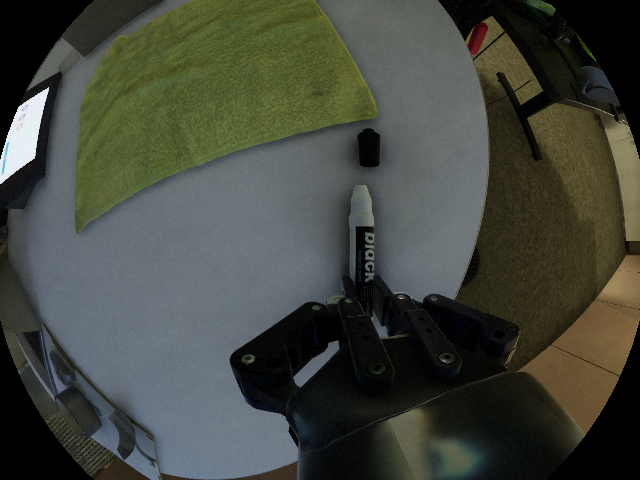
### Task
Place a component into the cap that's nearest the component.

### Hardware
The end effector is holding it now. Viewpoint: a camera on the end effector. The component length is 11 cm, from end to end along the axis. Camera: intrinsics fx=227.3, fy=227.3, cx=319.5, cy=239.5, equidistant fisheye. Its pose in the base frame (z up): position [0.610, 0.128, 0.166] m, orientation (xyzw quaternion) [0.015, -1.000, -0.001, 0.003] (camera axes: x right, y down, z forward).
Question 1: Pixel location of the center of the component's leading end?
x=360, y=186
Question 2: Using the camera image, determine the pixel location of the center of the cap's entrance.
x=369, y=163
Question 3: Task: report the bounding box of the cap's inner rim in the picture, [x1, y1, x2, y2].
[359, 160, 379, 166]
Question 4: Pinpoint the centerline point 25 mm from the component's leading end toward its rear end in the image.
x=361, y=221
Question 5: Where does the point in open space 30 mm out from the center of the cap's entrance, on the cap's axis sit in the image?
x=369, y=203
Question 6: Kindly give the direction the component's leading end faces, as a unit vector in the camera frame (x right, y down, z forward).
[-0.01, -1.00, -0.02]
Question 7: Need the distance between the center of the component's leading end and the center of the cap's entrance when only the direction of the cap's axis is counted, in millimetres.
18 mm
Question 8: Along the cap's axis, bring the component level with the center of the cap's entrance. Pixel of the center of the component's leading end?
x=360, y=162
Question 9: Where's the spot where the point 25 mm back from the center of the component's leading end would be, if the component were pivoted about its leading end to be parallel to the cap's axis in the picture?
x=360, y=221
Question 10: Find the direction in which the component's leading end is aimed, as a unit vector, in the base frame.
[0.04, -1.00, 0.02]
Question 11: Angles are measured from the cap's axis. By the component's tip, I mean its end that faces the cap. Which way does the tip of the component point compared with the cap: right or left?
Left
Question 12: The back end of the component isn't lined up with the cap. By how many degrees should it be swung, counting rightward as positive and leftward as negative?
-2°
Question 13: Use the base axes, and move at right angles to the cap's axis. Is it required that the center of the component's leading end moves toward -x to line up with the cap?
Yes
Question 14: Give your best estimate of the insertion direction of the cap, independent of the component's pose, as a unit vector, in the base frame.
[0.00, -1.00, 0.00]
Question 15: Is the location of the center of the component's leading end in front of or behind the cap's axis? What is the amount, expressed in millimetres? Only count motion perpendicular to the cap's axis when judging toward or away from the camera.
Unclear from this view: somewhere between 9 mm in front and 1 mm behind. I'd look again from closer, or from another side.
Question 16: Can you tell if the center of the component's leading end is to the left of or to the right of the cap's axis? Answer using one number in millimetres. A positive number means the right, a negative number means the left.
-6
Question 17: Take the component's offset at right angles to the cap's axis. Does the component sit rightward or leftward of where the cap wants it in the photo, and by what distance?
Leftward, 6 mm
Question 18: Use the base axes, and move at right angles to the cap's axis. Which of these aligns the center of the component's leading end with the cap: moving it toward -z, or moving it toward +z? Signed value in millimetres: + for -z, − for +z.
3
